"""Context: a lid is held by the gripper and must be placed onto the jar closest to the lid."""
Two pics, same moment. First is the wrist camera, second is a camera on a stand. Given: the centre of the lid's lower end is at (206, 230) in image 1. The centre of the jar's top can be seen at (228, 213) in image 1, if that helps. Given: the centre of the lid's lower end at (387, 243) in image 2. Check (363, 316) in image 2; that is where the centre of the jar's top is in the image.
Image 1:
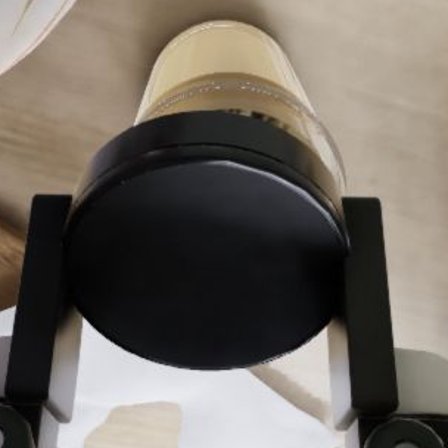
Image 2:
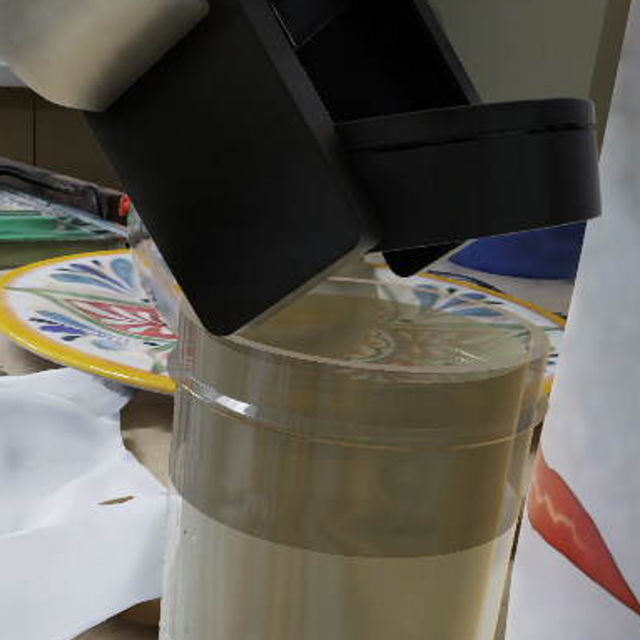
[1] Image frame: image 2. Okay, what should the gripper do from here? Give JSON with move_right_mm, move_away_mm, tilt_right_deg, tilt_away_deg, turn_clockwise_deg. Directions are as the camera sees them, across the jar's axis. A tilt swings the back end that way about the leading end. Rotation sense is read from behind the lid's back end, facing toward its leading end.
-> {"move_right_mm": -1.8, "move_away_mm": -3.9, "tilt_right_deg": 13, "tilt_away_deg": -8, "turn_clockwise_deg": 0}
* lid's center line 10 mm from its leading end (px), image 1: (204, 266)
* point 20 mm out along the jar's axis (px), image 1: (231, 258)
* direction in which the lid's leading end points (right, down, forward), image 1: [0.07, -0.65, 0.76]
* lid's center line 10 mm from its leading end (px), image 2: (379, 159)
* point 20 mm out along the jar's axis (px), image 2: (384, 148)
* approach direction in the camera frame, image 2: [-0.08, 0.91, 0.40]
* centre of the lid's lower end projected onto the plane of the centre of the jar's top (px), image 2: (378, 311)
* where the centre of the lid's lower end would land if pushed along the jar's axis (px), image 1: (206, 212)
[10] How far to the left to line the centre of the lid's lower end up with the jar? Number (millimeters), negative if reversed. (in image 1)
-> -4
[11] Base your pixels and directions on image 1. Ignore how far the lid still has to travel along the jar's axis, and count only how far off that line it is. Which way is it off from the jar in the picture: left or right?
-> Left
